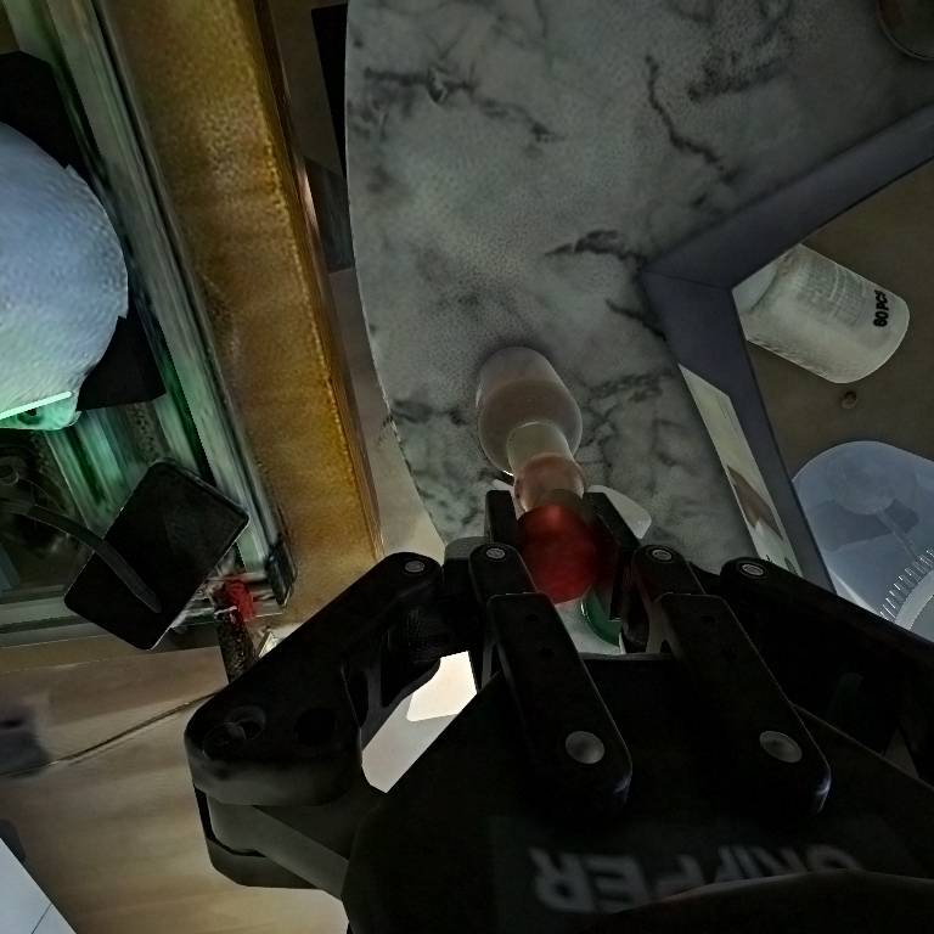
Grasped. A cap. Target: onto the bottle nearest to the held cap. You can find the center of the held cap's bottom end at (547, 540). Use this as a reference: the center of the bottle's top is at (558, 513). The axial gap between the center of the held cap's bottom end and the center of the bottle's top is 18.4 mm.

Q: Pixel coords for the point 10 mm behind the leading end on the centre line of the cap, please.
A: (553, 560)
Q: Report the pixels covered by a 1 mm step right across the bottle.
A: 3.1
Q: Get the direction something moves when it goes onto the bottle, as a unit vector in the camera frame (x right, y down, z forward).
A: [0.00, -0.38, 0.92]
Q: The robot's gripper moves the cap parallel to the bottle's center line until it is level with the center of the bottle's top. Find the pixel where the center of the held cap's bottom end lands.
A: (540, 512)
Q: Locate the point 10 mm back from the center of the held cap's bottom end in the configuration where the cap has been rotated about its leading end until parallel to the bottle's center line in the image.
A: (552, 559)
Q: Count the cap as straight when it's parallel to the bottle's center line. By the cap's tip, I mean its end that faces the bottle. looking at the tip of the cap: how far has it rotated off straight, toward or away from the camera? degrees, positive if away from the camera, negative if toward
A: -4°
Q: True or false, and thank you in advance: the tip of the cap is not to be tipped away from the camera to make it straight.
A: False
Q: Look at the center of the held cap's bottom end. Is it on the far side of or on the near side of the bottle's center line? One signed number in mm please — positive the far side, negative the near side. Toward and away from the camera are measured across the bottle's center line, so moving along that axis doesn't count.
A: -2.3
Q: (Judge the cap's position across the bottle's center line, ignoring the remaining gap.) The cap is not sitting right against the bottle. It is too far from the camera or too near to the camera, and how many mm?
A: Too near to the camera, by 2.3 mm.
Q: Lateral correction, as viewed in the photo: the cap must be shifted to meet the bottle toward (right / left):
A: Right
